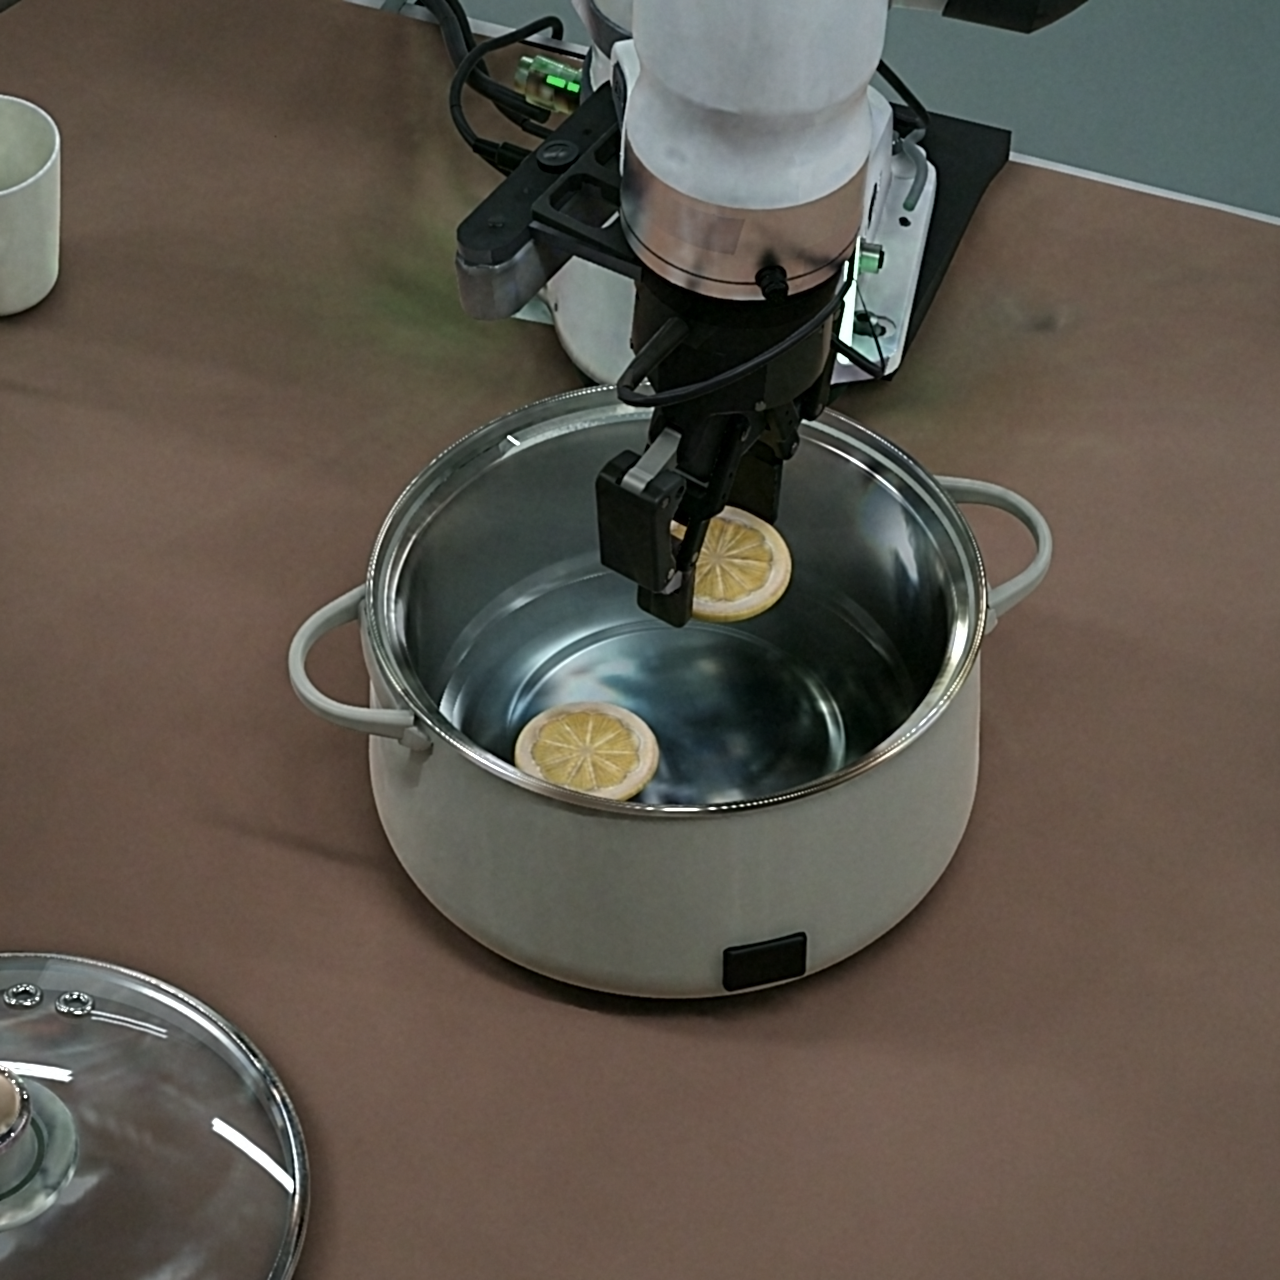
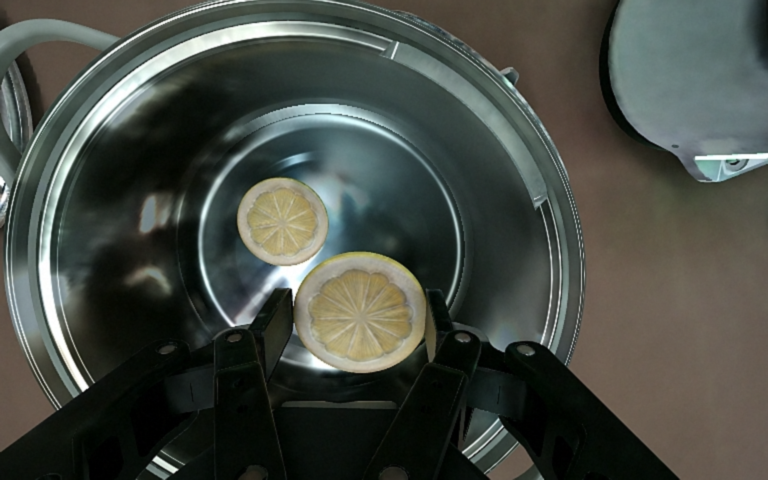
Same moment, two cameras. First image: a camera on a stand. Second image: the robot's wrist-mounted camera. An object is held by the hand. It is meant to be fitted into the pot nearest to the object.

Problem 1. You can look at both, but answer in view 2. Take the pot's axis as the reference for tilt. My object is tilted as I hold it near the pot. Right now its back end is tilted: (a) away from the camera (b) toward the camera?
a

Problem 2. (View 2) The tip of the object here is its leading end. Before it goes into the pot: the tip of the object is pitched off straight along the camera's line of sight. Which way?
Toward the lens

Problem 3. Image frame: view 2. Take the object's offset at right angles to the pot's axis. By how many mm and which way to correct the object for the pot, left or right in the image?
23.8 mm left

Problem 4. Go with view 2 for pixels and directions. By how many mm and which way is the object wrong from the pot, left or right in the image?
23.8 mm right

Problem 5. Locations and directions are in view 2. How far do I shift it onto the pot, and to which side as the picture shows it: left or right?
23.8 mm to the left
